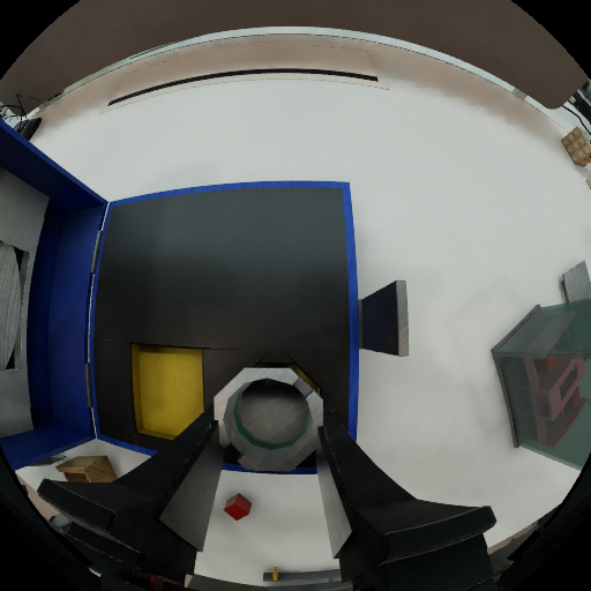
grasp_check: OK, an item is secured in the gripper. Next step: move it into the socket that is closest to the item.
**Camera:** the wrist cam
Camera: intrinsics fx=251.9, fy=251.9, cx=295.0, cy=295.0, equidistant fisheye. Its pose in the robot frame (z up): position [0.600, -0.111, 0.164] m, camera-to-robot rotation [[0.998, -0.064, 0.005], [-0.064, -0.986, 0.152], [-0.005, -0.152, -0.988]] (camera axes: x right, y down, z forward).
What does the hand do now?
Tilt the item's rear end 6.8 degrees further from the camera, pivoting on its leading end. Then push it straight in.
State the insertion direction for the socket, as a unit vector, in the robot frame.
[0.00, 0.00, -1.00]
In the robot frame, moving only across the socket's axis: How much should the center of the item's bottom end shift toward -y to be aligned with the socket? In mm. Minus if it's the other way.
+0.3
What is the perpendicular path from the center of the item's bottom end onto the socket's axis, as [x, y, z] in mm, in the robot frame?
[0.6, -0.3, 0.0]
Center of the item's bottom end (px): (274, 408)
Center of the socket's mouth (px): (276, 405)
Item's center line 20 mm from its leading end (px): (269, 416)
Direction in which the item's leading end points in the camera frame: [0.00, 0.27, 0.96]
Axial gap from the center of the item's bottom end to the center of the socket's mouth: 6.0 mm
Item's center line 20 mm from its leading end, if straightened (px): (269, 422)
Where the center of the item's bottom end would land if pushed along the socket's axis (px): (275, 405)
